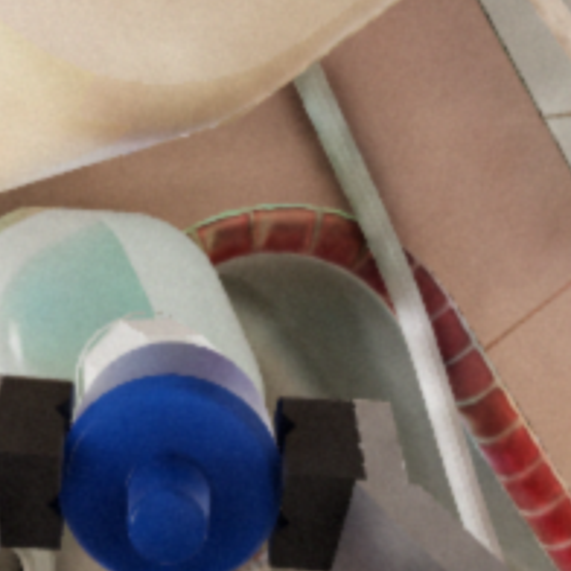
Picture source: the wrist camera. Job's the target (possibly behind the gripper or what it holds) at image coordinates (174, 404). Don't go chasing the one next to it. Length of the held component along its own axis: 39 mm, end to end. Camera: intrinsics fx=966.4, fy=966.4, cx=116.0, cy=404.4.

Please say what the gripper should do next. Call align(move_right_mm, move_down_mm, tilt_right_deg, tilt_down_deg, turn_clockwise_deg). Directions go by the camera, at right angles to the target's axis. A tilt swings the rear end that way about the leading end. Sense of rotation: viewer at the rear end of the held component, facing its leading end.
align(2.1, -3.1, 15, -3, 0)
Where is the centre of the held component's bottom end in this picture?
(172, 434)
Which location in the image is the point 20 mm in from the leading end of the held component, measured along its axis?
(169, 477)
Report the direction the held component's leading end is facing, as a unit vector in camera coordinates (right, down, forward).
[0.07, -0.25, 0.97]
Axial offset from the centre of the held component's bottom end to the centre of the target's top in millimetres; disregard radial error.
7.0 mm
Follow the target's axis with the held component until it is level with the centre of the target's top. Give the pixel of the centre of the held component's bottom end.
(161, 424)
